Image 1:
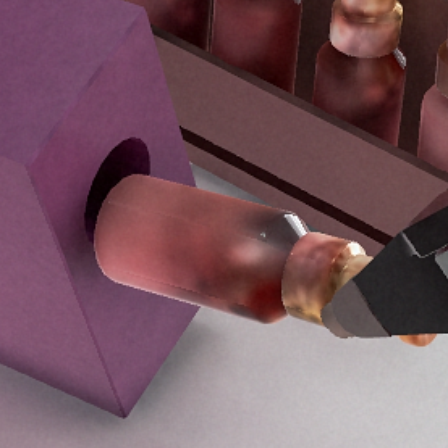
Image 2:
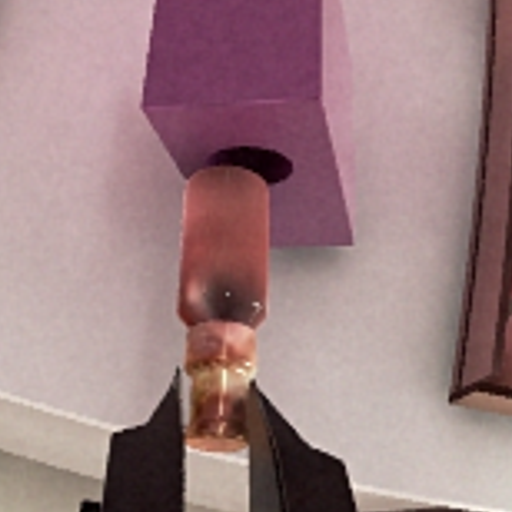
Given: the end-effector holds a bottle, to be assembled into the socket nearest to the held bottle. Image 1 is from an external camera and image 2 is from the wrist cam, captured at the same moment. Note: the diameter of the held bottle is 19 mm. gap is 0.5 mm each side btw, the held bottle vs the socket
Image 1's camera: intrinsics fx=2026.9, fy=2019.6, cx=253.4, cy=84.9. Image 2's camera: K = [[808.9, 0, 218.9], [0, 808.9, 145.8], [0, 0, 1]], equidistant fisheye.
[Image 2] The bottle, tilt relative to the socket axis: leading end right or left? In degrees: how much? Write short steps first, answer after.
Leading end at [226, 185]
50 mm back along its center line: [218, 402]
If it were straight, that would be at [211, 408]
The difference has a component of 6.8 px right
At about 5.05 px/mm, that's 6.8 / 5.05 = 1.3 mm
Its back end leans asin(1.3 / 50) = 1° that way, so its leading end points left
So: 1° left
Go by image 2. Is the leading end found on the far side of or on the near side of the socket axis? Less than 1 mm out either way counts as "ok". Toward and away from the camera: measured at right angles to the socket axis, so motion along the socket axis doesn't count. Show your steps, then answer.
Image 2: leading end at [226, 185], socket at [249, 167]
Image 1: leading end at [121, 225], socket at [118, 192]
Let g be the gap along the axis, d the offset away from image 2's camera, and s the offset to the right in image 2
s ≈ -4.7 mm
In image 2 it looks 4.2 mm out along the axis: 0.9 g + 0.44 d + 0.01 s = 4.2
In image 1 it looks 5.1 mm across the axis (down is positive): 0.67 d - 0.74 s = 5.1
Solving: g = 3.5 mm, d = 2.4 mm
So: far side
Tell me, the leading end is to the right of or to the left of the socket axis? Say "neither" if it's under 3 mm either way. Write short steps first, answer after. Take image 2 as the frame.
Leading end at [226, 185], socket at [249, 167]
Gap along the axis ≈ 3.6 mm
Pushed straight in, it lands at [227, 170]
Its miss has a component of 21.0 px left
Scale that way ≈ 4.47 px/mm
Offset = 21.0 / 4.47 = 4.7 mm
So: left
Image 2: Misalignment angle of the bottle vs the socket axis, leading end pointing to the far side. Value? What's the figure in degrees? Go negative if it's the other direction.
8
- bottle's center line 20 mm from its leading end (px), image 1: [220, 251]
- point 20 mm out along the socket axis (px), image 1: [216, 231]
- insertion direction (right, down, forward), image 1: [-0.86, -0.30, 0.42]
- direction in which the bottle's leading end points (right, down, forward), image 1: [-0.86, -0.18, 0.48]
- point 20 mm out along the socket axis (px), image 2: [244, 251]
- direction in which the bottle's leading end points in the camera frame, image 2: [0.04, -0.82, 0.57]
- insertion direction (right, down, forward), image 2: [0.07, -0.89, 0.46]
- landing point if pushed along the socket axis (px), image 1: [103, 218]
